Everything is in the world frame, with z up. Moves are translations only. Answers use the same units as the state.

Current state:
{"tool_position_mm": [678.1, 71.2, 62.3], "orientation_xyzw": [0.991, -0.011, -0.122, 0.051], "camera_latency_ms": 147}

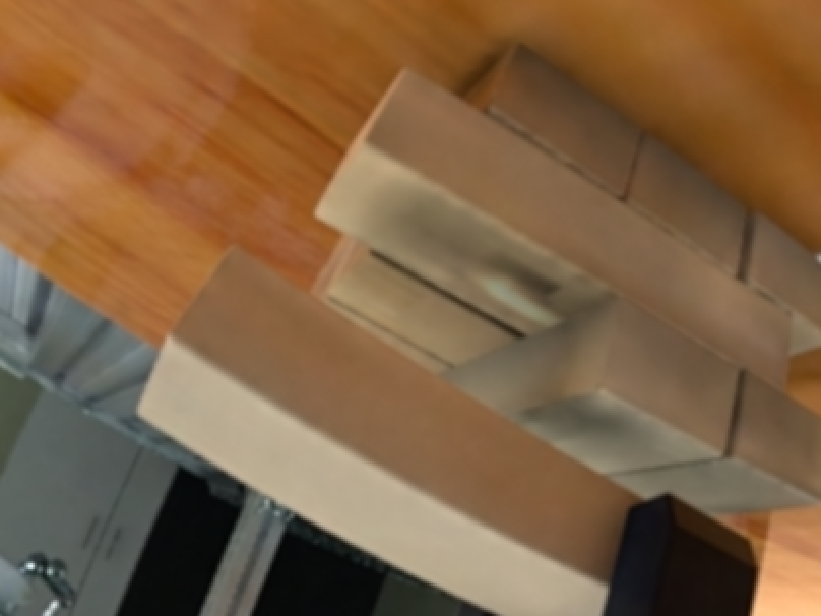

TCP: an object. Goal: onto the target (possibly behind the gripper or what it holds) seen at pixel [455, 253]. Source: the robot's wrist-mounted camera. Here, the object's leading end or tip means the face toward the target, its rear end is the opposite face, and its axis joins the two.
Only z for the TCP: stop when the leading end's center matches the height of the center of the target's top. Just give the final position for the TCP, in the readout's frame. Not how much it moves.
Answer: [678.1, 71.2, 37.4]

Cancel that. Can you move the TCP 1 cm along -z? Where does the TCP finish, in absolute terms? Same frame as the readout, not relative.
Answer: [678.1, 71.2, 52.3]

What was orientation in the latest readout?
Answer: [0.991, -0.011, -0.122, 0.051]
